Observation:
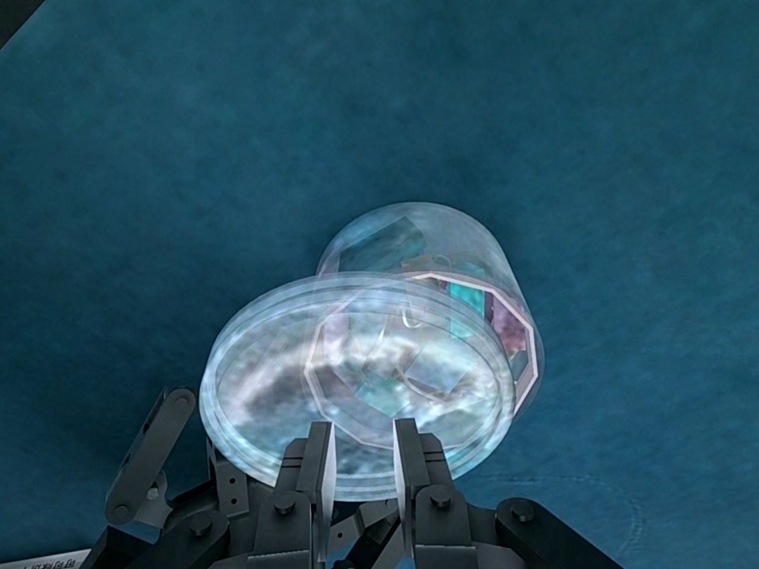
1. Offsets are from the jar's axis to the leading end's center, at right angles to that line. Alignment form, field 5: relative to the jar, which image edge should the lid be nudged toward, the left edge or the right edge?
Right edge
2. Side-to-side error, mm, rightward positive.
-23.2 mm
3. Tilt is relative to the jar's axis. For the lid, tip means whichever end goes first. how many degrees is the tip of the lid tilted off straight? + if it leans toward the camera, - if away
+7°
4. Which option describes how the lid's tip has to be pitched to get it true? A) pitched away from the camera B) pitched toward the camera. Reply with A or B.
A
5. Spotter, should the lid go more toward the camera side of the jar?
No
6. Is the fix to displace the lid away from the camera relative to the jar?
Yes
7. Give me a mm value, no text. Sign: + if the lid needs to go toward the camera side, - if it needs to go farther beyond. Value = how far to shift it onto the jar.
-17.2
